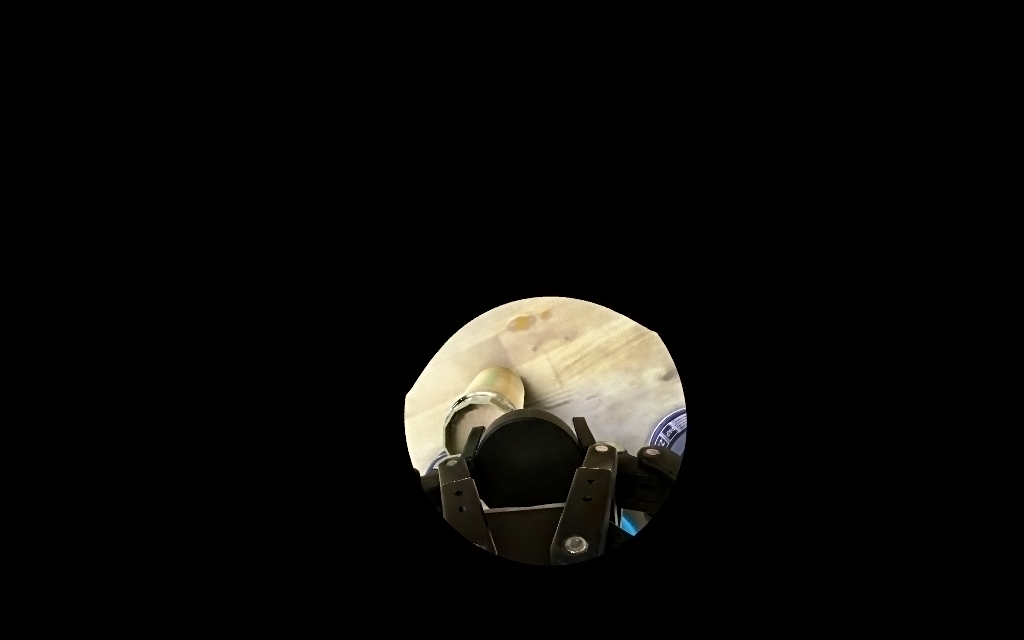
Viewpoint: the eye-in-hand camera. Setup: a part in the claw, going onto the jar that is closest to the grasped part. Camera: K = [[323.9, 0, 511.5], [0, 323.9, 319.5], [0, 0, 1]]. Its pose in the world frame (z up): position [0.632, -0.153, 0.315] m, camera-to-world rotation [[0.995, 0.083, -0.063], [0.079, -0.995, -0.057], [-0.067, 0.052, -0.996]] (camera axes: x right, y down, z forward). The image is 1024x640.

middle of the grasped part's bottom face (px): (529, 458)
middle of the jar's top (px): (479, 438)
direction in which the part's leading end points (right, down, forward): [0.07, -0.06, 1.00]
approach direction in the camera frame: [0.07, -0.05, 1.00]
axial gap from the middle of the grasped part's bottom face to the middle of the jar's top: 26.6 mm
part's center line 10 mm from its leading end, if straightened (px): (528, 469)
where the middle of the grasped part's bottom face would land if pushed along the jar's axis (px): (529, 436)
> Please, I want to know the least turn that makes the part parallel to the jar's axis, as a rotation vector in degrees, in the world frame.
[0, 0, 0]
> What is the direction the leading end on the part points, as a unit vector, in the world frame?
[0.00, 0.01, -1.00]
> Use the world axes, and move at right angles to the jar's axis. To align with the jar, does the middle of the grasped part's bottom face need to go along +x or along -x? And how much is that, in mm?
-x, 28.3 mm
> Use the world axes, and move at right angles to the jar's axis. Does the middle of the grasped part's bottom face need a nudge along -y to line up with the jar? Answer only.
yes
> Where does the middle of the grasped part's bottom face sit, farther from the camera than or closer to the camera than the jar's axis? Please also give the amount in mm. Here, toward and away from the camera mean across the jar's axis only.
closer, 8.0 mm
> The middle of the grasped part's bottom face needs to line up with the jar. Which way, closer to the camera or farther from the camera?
farther
